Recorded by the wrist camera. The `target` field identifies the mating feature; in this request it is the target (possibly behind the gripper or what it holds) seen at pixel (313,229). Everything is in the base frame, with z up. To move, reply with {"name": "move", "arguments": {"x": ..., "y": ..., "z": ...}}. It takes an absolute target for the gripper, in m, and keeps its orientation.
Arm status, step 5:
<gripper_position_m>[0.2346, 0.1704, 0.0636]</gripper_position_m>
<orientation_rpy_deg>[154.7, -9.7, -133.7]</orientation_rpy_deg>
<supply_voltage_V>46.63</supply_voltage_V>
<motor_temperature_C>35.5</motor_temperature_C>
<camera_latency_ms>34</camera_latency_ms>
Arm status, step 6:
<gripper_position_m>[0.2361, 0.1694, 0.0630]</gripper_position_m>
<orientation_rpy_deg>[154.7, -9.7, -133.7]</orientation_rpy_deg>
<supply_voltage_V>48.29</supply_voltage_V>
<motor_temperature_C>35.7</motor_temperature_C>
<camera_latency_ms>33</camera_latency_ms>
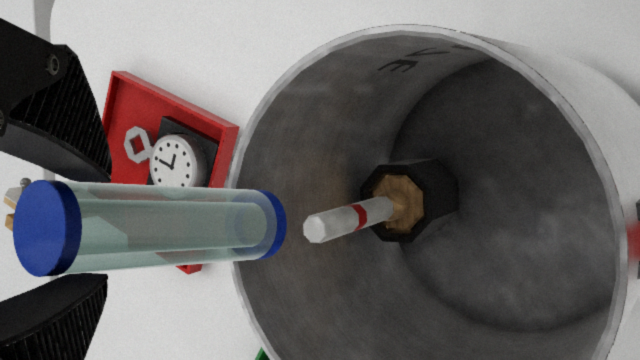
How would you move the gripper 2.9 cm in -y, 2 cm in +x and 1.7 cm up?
{"name": "move", "arguments": {"x": 0.2561, "y": 0.1404, "z": 0.0800}}

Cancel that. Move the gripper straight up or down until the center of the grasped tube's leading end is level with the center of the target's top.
{"name": "move", "arguments": {"x": 0.2361, "y": 0.1694, "z": 0.0338}}
